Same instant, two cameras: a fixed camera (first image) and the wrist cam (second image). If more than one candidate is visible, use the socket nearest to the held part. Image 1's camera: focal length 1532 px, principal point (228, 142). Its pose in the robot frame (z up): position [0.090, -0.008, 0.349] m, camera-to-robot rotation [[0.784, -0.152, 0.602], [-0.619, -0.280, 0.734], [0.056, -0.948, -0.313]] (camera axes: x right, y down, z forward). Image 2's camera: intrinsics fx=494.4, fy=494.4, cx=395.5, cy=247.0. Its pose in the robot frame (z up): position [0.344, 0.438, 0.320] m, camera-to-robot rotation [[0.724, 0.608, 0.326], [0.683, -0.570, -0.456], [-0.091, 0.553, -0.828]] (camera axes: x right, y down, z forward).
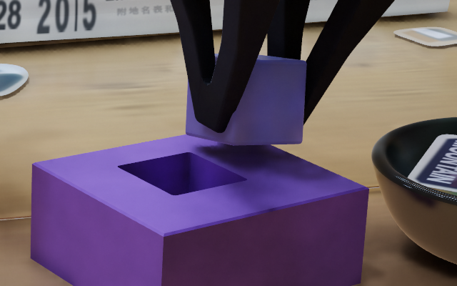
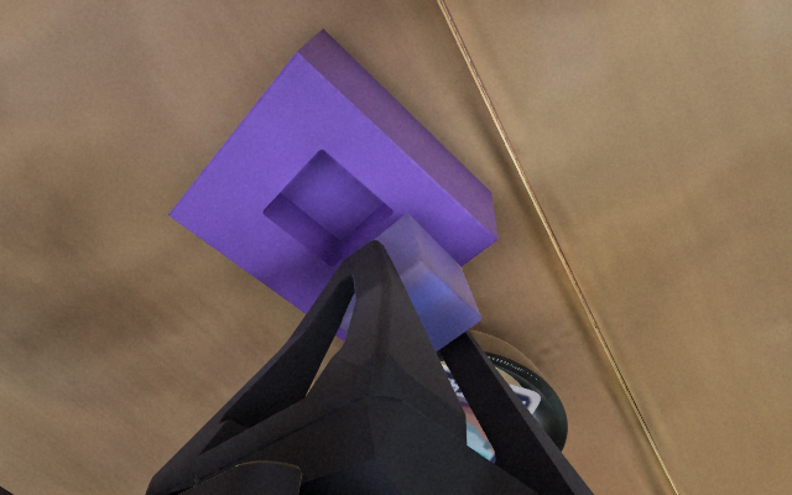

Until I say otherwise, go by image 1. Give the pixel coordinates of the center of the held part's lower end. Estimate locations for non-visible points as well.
(243, 139)

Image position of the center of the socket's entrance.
(182, 172)

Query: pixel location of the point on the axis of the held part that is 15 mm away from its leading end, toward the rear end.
(245, 94)

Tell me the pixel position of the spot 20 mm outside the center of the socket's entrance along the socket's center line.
(185, 113)

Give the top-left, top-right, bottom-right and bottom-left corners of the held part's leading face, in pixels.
(183, 135), (253, 134), (303, 144), (232, 146)

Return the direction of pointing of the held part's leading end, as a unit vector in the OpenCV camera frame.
[-0.05, 0.99, 0.11]

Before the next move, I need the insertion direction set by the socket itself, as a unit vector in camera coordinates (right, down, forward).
[-0.06, 0.95, 0.31]

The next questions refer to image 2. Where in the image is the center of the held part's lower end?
(399, 267)

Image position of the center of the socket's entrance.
(327, 212)

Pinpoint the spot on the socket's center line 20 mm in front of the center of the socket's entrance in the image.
(312, 247)

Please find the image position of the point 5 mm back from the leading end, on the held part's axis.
(401, 276)

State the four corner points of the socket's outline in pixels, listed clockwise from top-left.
(321, 147), (395, 212), (332, 267), (261, 212)

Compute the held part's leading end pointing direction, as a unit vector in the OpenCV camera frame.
[-0.11, -0.52, 0.85]

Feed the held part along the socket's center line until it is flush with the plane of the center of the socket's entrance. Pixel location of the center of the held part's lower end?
(401, 258)

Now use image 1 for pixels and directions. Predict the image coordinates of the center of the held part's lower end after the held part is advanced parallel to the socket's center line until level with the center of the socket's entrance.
(242, 155)

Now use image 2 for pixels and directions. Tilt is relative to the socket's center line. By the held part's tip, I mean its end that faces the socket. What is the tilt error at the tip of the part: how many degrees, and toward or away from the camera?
5° away from the camera

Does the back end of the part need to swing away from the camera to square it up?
Yes

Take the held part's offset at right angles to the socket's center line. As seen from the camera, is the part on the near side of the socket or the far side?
far

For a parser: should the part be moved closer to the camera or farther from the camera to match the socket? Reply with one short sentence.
It should be moved closer to the camera.

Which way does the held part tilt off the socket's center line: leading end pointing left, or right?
left

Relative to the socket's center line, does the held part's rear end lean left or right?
right

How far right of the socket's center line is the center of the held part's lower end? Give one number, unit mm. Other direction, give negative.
27

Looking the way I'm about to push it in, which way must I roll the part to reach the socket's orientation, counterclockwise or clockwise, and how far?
Counterclockwise, 6°.

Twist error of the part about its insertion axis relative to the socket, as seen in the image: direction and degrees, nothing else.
clockwise 6°

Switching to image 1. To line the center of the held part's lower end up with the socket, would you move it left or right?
left
